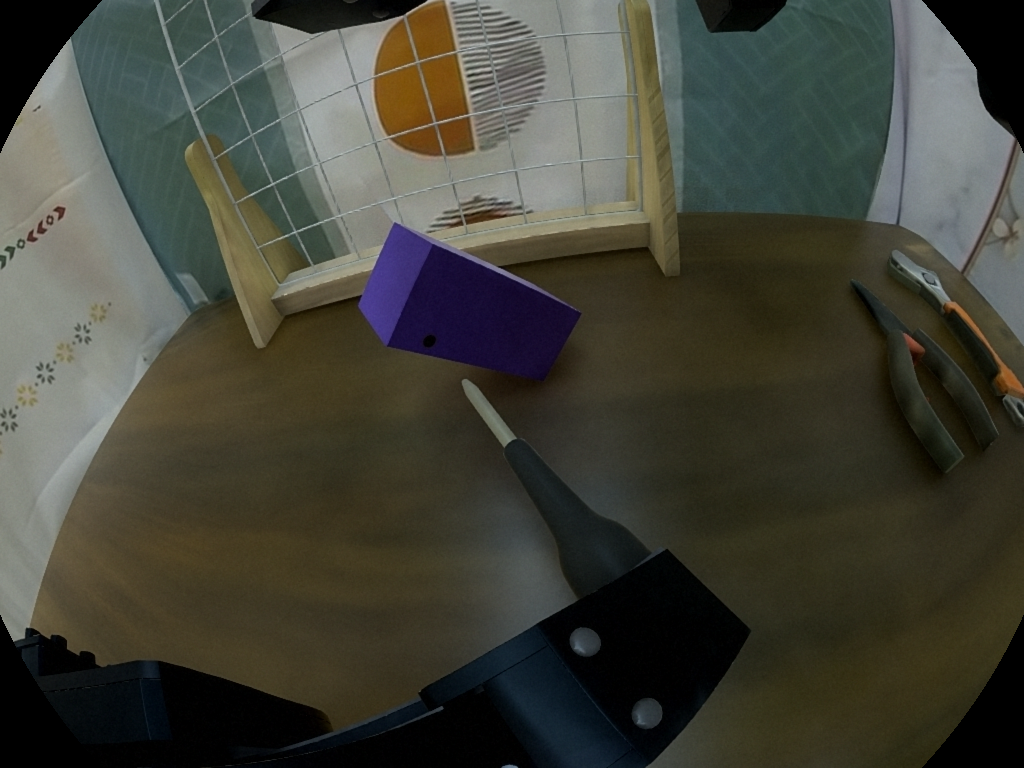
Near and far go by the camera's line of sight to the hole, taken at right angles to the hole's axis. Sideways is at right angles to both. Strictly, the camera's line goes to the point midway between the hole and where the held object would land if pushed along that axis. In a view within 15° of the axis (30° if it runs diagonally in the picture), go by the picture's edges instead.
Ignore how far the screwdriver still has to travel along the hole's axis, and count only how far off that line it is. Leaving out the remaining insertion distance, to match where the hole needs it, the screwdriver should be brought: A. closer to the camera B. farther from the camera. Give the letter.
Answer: A

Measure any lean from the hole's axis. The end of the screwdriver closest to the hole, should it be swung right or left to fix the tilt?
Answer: It should be swung left.

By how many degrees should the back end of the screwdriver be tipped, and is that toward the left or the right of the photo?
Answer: 4°, toward the right.

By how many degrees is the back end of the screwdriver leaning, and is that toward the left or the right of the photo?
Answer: 4°, toward the left.
